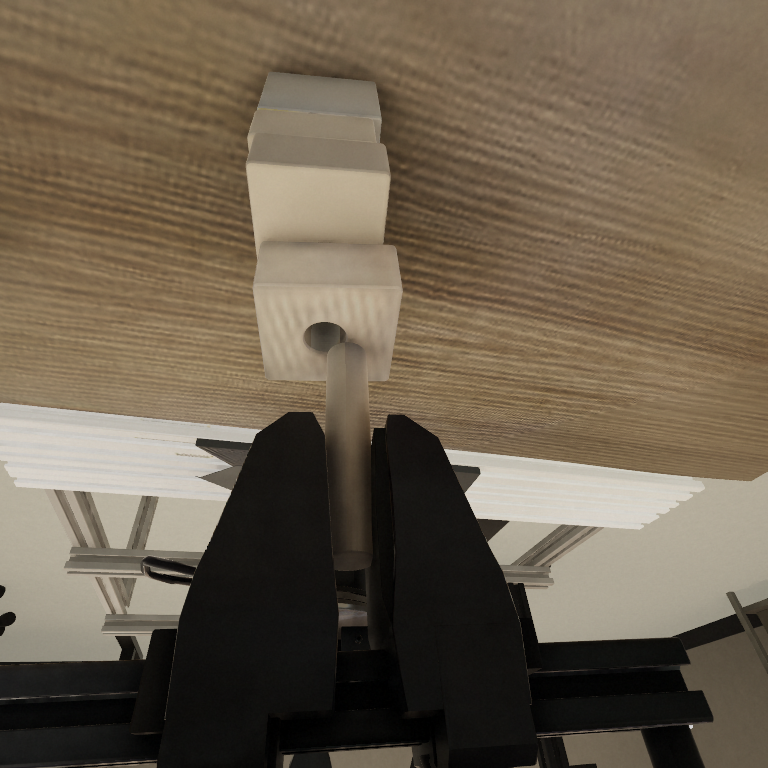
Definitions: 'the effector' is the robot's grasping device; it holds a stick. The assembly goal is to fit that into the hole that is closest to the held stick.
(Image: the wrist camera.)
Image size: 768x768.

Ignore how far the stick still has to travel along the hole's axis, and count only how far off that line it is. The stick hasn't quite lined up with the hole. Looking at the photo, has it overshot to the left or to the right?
It has overshot to the right.
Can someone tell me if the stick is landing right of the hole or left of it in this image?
It's landing right of it.
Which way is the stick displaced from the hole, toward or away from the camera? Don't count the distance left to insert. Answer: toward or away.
away
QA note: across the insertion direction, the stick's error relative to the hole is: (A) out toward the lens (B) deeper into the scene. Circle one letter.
B
